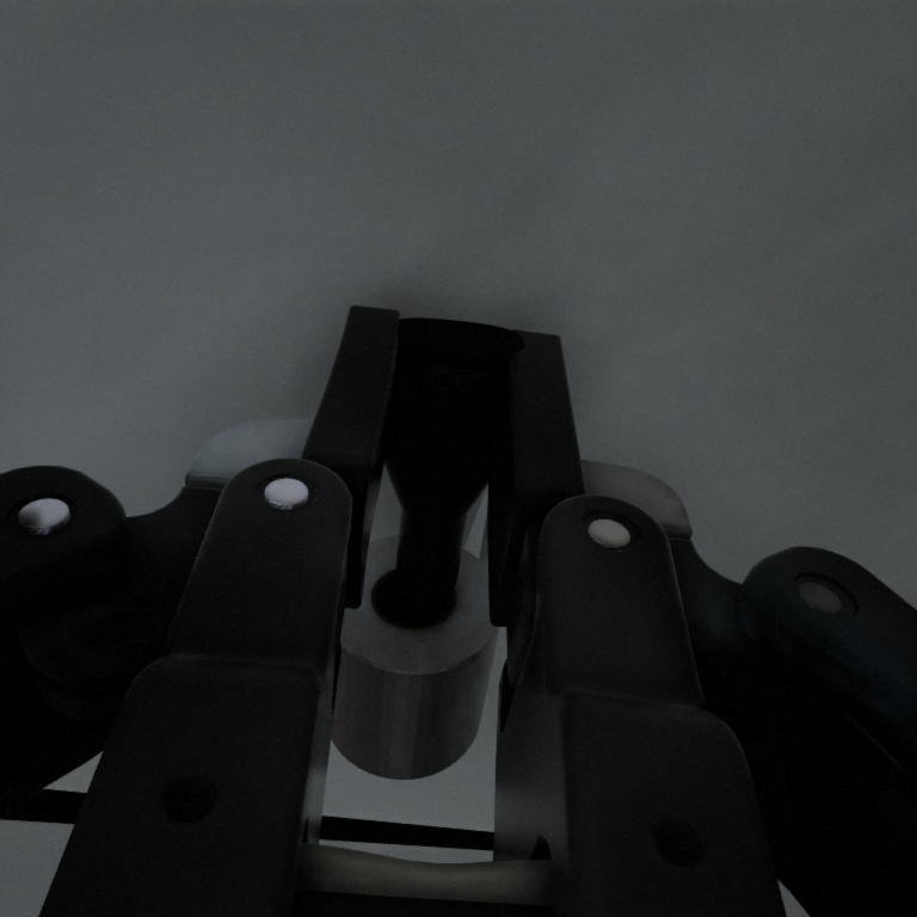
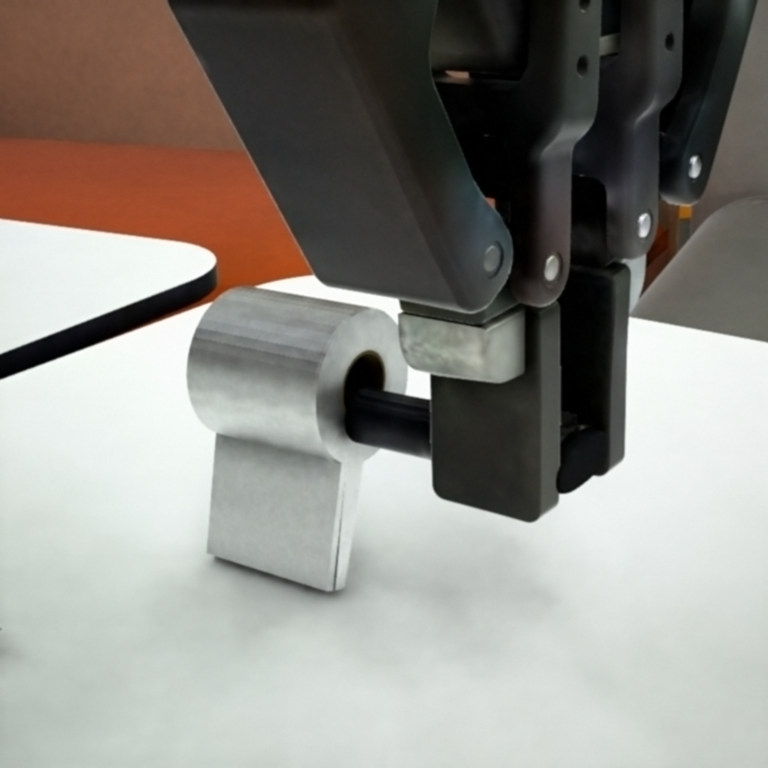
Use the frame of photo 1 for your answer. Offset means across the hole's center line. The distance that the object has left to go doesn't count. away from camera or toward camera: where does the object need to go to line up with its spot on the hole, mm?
toward camera, 5 mm

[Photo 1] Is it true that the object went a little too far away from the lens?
Yes

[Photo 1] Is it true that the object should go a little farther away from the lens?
No

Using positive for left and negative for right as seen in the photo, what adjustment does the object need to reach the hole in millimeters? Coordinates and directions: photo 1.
+2 mm

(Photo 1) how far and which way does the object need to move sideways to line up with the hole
2 mm left
